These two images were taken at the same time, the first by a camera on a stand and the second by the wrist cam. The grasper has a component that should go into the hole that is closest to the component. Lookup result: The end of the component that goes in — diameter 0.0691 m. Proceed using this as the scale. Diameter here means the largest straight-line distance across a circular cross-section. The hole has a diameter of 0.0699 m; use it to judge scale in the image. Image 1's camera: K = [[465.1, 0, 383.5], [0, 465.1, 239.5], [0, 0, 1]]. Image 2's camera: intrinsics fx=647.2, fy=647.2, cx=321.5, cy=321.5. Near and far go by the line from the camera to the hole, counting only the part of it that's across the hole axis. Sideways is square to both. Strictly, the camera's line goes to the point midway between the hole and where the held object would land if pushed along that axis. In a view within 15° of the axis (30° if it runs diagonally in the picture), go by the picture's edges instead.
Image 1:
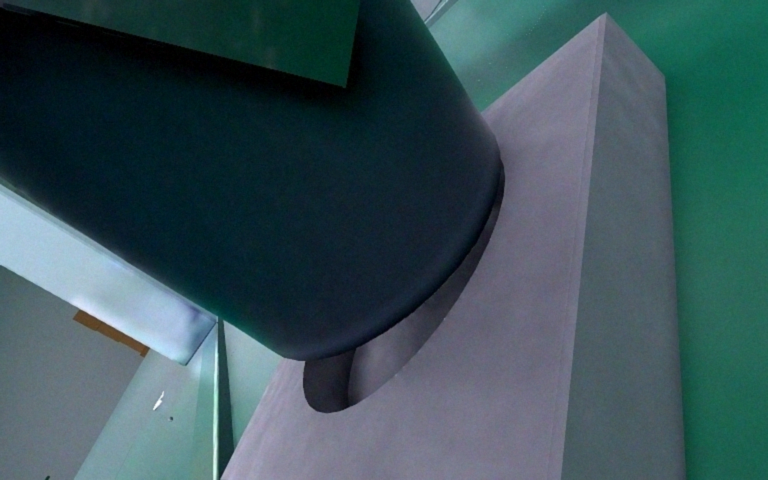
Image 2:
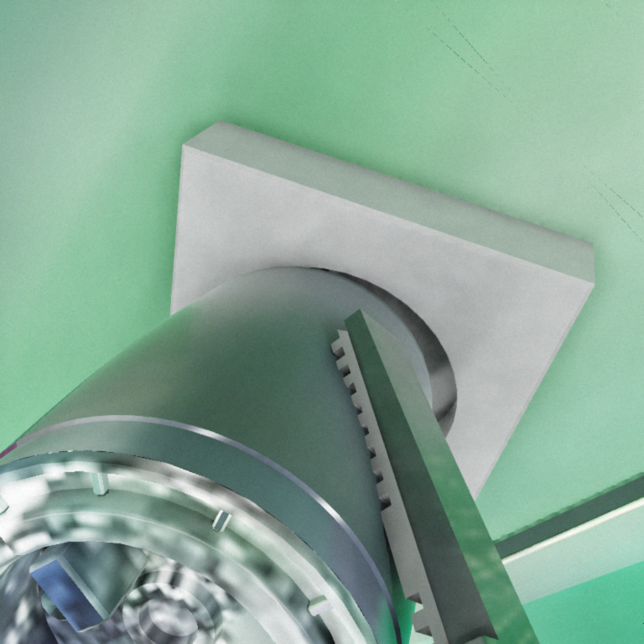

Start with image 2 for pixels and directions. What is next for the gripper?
Tilt the component's back end 17 deg away from the camera, pivoting on its leading end. Move the component 0.0052 m right. Then push it straight in.
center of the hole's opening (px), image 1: (391, 268)
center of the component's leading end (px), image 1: (368, 227)
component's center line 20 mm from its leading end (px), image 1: (309, 168)
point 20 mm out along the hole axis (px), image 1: (321, 219)
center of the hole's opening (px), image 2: (326, 382)
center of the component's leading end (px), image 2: (297, 394)
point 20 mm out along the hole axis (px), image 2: (301, 431)
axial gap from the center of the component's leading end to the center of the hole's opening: 0.0097 m
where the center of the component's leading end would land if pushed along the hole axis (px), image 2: (309, 372)
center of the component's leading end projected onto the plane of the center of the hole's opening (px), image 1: (400, 250)

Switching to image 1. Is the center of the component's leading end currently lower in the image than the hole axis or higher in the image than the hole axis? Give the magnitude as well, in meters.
higher, 0.0048 m

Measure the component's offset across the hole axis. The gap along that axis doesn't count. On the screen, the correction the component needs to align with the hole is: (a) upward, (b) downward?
(b) downward
